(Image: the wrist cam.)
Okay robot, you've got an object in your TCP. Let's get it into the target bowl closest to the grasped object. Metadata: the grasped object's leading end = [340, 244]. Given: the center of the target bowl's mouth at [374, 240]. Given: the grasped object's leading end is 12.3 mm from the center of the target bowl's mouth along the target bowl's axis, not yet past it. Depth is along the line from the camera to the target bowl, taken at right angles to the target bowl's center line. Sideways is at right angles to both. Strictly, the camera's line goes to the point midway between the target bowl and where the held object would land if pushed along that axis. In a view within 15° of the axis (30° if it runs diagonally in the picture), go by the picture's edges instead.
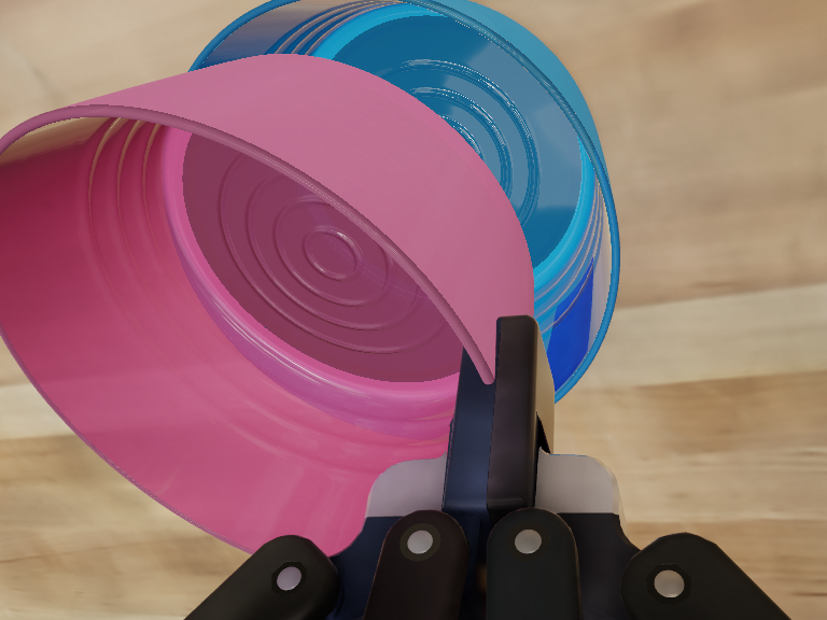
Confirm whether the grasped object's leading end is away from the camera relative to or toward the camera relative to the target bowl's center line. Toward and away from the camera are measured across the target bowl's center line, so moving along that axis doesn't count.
Toward

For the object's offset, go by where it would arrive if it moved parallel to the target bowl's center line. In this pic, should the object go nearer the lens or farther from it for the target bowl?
Farther

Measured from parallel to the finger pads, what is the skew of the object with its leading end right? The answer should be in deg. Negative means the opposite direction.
13.6

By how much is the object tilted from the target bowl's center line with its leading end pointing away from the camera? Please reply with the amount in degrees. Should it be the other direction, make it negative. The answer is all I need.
-9.9

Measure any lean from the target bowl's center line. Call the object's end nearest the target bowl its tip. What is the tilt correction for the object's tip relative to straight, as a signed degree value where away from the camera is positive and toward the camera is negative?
+9.9°
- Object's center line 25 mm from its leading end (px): [286, 311]
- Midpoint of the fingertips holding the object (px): [512, 350]
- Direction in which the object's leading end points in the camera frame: [0.40, -0.62, 0.68]
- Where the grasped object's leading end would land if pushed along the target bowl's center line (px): [361, 222]
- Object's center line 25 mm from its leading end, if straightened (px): [290, 296]
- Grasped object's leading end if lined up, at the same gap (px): [354, 263]
